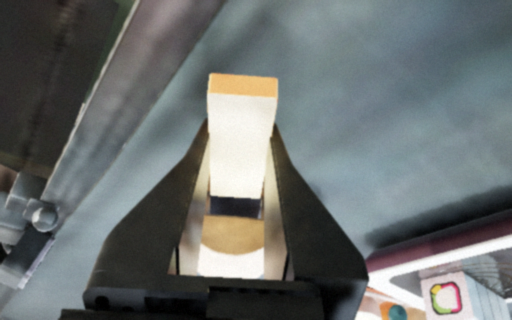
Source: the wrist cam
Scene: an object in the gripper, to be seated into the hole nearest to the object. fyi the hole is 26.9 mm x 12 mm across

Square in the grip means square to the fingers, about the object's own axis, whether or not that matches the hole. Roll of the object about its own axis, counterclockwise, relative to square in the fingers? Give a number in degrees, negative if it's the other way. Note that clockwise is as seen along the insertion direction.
0

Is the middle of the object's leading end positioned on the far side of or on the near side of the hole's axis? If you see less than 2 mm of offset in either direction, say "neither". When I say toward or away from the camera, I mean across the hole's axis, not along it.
Far side

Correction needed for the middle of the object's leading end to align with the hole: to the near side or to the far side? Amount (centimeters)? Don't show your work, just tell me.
0.43 cm to the near side

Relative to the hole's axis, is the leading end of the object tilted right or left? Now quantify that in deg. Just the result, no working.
1 degree right

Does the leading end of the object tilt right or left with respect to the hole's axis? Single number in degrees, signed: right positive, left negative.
1

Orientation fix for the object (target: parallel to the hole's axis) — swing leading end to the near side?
Yes

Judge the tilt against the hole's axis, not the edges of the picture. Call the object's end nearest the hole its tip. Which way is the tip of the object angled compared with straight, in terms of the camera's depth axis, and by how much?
Away from the camera, 2°

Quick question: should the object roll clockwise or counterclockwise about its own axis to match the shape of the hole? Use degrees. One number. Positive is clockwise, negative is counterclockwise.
2
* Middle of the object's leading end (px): (235, 188)
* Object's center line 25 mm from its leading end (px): (237, 161)
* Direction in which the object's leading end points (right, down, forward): [-0.07, 0.54, 0.84]
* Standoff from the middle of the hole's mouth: 0.94 cm
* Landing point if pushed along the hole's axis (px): (235, 198)
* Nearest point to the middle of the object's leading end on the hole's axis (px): (236, 196)
